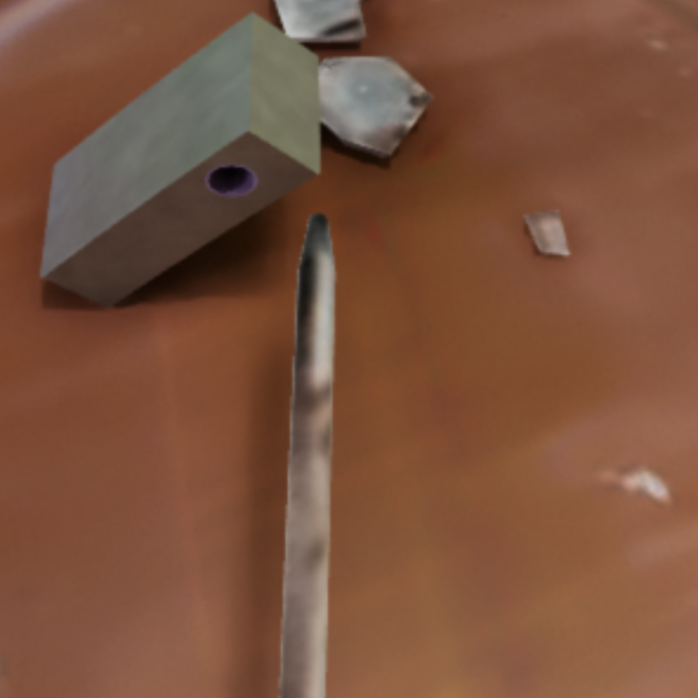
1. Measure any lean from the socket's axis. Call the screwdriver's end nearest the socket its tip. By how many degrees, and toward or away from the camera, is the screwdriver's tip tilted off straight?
4 degrees, away from the camera.
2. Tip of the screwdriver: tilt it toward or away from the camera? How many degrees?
Toward, 4°
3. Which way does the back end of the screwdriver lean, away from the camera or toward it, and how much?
Toward the camera, 4 degrees.
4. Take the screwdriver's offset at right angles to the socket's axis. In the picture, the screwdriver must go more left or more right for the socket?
More left
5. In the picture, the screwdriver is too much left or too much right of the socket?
Too much right
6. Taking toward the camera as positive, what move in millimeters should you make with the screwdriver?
-2.4 mm
